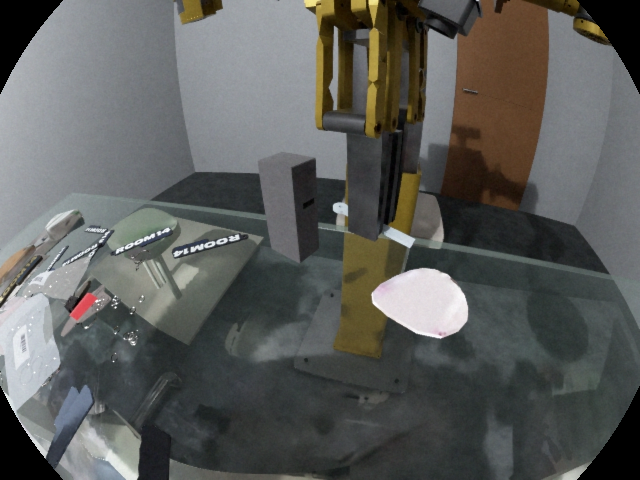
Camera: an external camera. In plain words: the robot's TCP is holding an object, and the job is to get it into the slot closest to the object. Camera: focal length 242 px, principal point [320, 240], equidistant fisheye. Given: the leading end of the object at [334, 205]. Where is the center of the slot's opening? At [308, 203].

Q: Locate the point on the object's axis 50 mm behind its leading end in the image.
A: [392, 233]
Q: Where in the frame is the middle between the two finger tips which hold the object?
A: [372, 222]
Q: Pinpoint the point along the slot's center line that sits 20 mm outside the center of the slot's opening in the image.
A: [327, 210]
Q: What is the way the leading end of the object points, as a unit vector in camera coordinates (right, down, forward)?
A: [-0.79, -0.45, 0.43]
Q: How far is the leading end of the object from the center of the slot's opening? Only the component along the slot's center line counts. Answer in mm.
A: 26.2 mm
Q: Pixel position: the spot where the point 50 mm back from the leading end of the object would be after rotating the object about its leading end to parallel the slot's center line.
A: [394, 225]
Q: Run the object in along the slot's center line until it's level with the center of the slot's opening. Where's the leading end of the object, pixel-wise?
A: [308, 196]
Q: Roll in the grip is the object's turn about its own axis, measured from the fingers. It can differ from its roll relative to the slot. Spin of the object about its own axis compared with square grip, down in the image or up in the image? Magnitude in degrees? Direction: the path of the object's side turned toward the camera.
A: Unclear from this view: somewhere between 21.0° up and 8.0° down. I'd look again from closer, or from another side.
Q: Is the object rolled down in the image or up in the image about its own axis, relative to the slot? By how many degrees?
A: Unclear from this view: somewhere between 7.0° up and 22.0° down. I'd look again from closer, or from another side.
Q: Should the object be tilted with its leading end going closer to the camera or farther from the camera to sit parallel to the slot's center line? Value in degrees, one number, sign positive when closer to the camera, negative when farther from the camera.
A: -4.5
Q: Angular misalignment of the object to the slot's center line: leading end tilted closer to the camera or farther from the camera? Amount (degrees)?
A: Closer, 4.5°
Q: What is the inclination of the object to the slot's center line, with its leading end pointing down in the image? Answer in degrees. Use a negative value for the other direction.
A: -6.1
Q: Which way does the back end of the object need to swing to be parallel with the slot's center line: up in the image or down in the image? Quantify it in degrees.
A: Up, 6.1°
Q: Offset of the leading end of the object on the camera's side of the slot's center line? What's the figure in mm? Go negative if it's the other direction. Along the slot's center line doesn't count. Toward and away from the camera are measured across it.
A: 3.4
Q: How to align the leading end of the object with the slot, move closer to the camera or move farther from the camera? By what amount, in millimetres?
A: Farther, 3.4 mm
